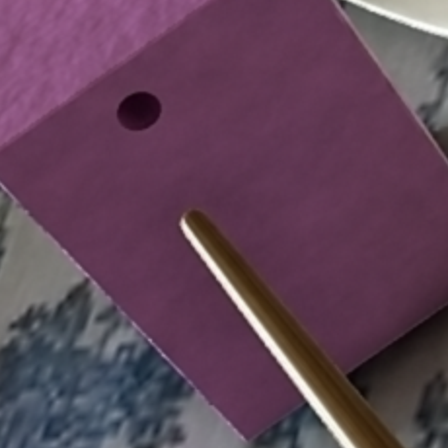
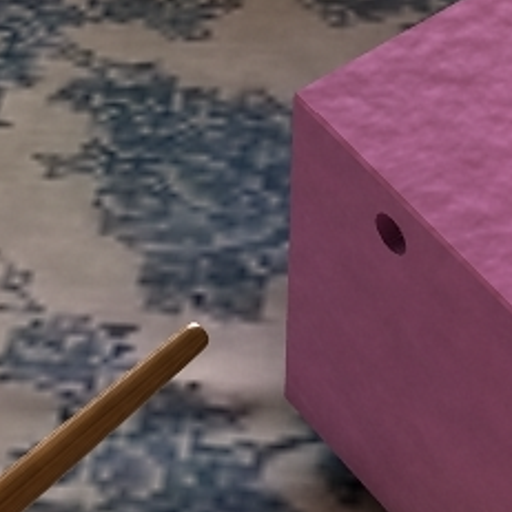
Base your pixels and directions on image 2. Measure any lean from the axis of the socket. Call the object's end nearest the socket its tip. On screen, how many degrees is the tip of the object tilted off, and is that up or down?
9.4°, up
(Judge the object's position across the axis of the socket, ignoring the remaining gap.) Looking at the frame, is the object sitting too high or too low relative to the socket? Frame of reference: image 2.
Too high
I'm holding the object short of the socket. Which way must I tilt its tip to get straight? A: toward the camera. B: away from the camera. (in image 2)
B
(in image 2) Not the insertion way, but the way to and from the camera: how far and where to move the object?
2.7 mm farther from the camera
